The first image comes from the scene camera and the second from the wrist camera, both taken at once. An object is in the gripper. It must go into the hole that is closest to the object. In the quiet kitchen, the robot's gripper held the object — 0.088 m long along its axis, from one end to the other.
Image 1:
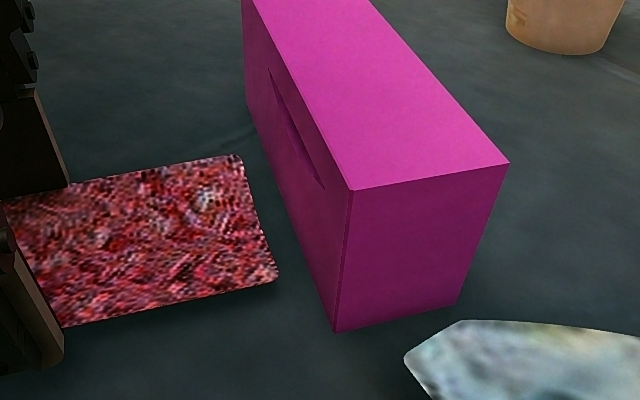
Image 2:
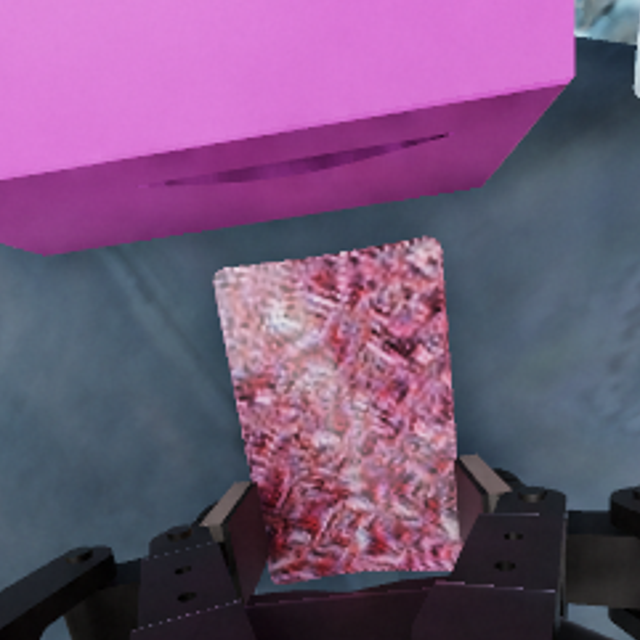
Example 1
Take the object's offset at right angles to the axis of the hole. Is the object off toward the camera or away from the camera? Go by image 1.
away from the camera
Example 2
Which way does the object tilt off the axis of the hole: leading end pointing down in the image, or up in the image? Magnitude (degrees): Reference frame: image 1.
1.1° up
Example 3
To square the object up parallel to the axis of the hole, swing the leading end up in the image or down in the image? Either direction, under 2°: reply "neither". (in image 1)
neither
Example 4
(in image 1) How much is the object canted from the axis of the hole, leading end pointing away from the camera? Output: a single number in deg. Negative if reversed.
-0.2
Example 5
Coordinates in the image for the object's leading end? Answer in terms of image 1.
(258, 215)
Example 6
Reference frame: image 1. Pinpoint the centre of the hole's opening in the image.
(292, 131)
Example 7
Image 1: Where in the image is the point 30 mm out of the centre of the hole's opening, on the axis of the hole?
(183, 147)
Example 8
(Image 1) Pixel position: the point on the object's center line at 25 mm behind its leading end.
(176, 232)
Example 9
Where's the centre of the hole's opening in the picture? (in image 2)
(293, 168)
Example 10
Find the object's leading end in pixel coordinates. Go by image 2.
(323, 253)
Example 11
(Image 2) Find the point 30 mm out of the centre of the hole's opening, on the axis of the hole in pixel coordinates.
(315, 333)
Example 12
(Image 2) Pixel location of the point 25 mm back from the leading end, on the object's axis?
(337, 357)
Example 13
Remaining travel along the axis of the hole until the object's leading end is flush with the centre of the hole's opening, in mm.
10.9 mm
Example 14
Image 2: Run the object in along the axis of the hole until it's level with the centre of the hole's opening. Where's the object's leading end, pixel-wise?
(317, 204)
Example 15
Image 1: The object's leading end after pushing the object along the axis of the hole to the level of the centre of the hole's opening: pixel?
(293, 209)
